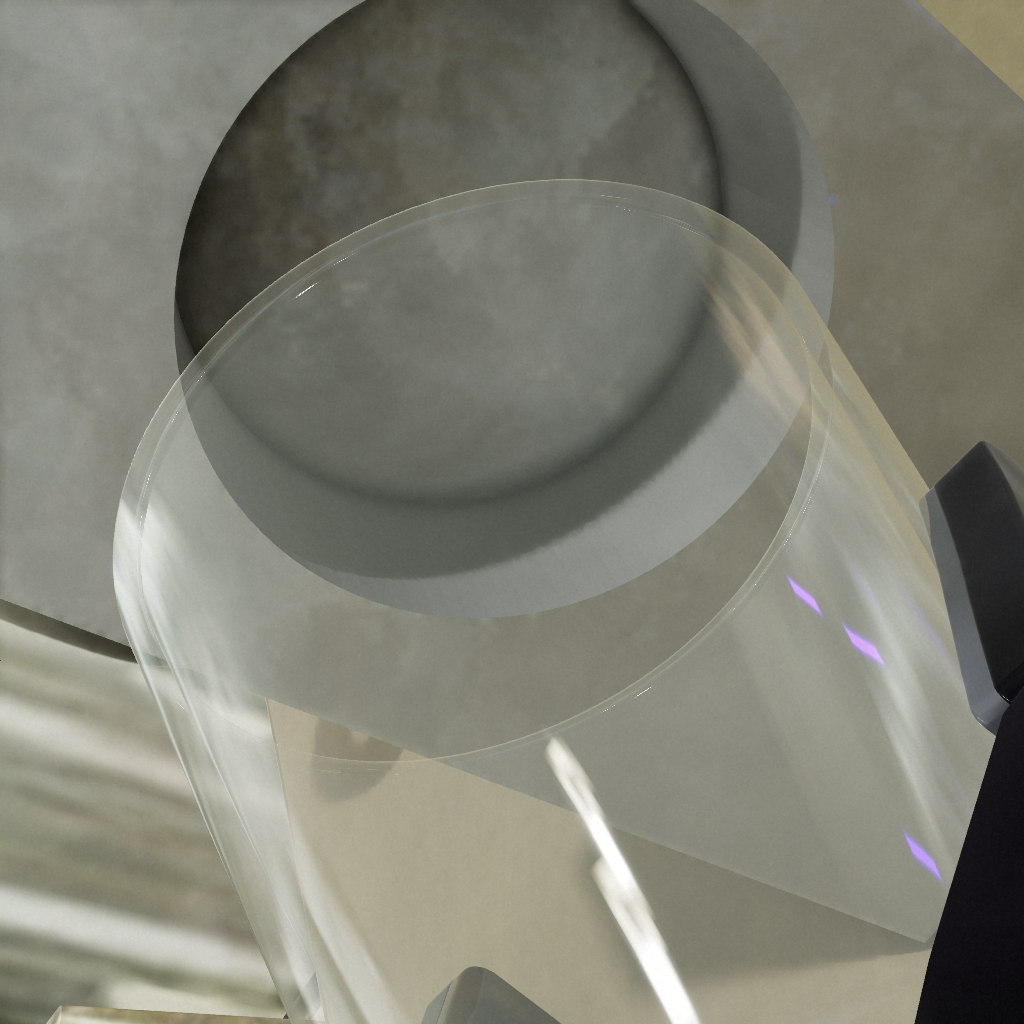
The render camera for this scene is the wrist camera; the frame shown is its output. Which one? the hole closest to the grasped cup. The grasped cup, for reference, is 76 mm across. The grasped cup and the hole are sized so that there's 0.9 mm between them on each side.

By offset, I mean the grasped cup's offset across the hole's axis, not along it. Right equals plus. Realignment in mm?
9 mm
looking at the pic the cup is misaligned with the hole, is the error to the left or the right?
to the left
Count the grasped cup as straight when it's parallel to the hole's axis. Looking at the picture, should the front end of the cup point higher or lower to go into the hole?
lower
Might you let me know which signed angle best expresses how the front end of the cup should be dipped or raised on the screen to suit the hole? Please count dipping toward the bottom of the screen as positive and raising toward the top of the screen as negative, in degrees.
+13°
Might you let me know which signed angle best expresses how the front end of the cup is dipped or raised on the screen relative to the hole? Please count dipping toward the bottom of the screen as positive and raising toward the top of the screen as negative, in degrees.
-13°
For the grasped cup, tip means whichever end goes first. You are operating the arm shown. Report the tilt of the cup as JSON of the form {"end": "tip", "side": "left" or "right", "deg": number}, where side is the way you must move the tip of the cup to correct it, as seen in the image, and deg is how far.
{"end": "tip", "side": "right", "deg": 5}
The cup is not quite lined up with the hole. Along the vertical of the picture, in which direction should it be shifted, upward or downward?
Upward
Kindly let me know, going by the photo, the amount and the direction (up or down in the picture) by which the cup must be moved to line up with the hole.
Up, 13 mm
